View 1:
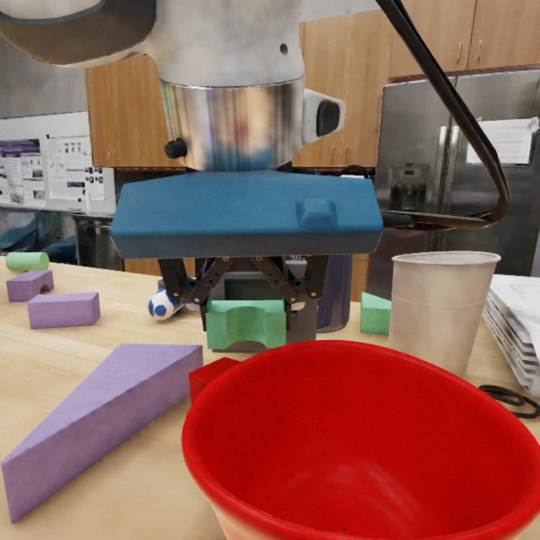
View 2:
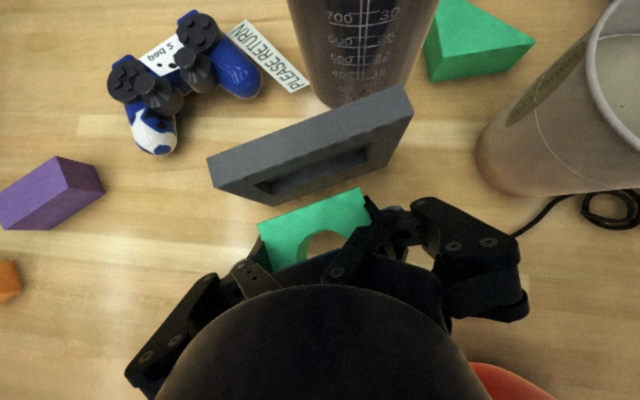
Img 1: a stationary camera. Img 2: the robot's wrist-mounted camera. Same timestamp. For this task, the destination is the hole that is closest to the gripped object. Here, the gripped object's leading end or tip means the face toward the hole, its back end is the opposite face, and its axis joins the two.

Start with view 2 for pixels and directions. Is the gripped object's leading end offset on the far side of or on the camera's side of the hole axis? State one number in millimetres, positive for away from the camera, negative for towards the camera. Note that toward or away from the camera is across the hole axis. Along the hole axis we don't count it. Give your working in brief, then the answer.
View 2: leading end at [311, 207], hole at [315, 171]
View 1: leading end at [248, 317], hole at [261, 298]
Let g be the gap along the axis, d the offset away from view 2's camera, and s the offset to the right in view 2
s ≈ -11.3 mm
In view 2 it looks 23.6 mm out along the axis: 0.96 g + 0.28 d + 0.01 s = 23.6
In view 1 it looks 20.4 mm out along the axis: 0.29 g + 0.96 d + 0.01 s = 20.4
Solving: g = 20.3 mm, d = 15.2 mm
=> 15.2

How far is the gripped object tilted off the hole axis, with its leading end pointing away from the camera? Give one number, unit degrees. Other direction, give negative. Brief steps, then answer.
If it were straight, the gripped object would be seen about 82° from end-on
It's seen about 82° from end-on
Its back end leans 82 - 82 = 0°
=> 0
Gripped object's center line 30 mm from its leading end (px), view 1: [246, 328]
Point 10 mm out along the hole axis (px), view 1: [261, 300]
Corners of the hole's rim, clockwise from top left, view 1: [224, 278], [298, 279], [297, 316], [225, 316]
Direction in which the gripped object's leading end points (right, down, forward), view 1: [0.00, -0.23, 0.97]
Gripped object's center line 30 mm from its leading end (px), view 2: [324, 247]
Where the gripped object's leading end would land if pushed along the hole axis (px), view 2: [302, 182]
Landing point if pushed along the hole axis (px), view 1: [249, 310]

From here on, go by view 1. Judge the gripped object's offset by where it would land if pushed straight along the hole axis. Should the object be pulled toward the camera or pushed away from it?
pulled

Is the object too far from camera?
Yes

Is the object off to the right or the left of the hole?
It's off to the left.

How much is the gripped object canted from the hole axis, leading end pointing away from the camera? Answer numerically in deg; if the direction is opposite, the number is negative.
-1
